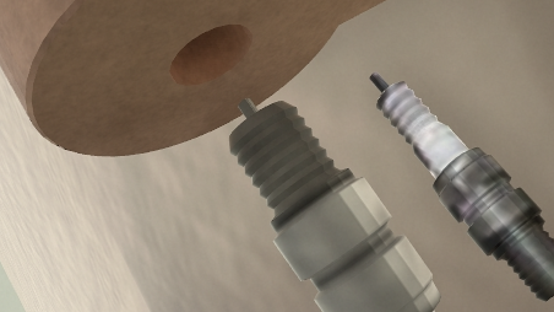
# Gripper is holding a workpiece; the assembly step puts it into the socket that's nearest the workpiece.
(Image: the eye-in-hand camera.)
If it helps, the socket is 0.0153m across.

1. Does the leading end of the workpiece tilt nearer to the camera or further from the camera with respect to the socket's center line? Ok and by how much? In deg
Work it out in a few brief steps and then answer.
If it were straight, the workpiece would be seen about 67° from end-on
It's seen about 75° from end-on
Its back end leans 75 - 67 = 8° further from the camera, so its leading end points nearer to the camera
=> nearer, 8°
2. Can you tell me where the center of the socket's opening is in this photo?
(212, 56)
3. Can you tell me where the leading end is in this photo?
(242, 99)
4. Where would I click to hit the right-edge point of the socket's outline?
(251, 32)
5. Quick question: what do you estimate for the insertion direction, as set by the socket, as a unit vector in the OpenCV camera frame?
[-0.54, -0.83, 0.16]
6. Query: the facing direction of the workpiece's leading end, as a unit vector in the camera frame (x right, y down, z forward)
[-0.58, -0.82, 0.00]
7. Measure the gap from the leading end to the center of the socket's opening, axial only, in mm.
9.3 mm
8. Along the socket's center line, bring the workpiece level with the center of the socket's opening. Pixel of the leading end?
(213, 55)
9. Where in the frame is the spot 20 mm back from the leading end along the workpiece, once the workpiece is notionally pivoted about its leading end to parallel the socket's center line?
(305, 200)
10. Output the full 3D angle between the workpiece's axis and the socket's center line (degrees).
9°
